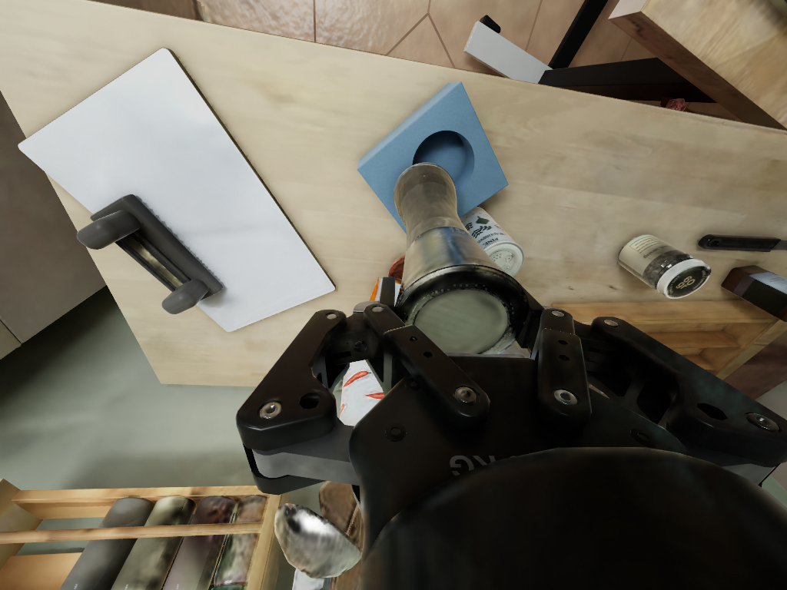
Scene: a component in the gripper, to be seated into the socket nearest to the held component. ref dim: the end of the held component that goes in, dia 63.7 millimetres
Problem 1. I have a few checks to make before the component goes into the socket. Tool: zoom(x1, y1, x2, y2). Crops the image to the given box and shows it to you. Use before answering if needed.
zoom(220, 60, 570, 410)
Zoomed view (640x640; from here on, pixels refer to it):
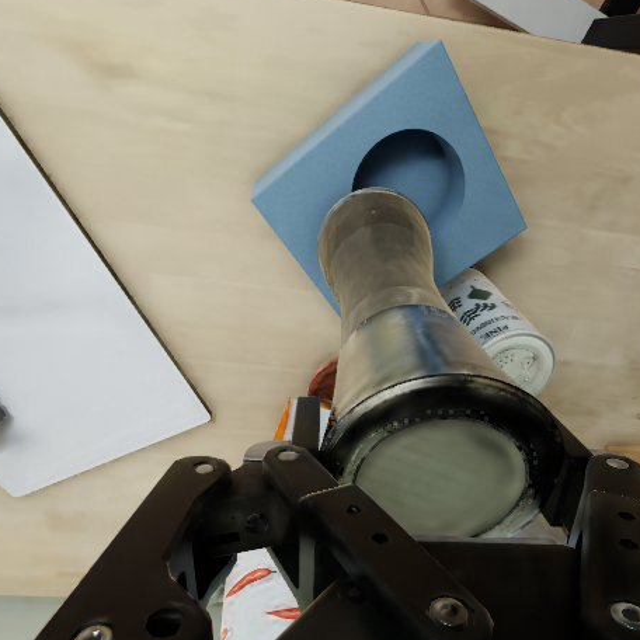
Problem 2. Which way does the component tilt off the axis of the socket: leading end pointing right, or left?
right
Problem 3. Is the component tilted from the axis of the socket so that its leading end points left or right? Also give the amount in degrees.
right, 4°
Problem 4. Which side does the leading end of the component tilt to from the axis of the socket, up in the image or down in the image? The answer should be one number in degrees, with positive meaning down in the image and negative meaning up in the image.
-1
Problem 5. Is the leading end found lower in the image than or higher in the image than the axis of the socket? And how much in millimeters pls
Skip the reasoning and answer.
lower, 24.1 mm
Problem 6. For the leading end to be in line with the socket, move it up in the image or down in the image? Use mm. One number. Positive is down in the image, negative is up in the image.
-24.1
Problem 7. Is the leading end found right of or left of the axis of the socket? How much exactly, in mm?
left, 20.5 mm
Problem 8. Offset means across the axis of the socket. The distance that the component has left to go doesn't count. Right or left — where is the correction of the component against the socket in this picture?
Right
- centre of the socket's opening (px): (408, 195)
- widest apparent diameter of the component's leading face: 117 px
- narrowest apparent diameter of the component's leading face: 111 px
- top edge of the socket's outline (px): (414, 128)
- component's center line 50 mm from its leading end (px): (381, 282)
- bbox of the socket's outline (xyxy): [351, 128, 465, 253]
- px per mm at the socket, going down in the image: 1.9
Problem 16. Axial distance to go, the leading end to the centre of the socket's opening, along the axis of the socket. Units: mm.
Can't tell exactly from this far: probably 9 to 41 mm. A closer look would settle it.
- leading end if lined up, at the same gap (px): (414, 201)
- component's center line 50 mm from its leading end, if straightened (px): (389, 279)
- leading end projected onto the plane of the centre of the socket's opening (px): (369, 240)
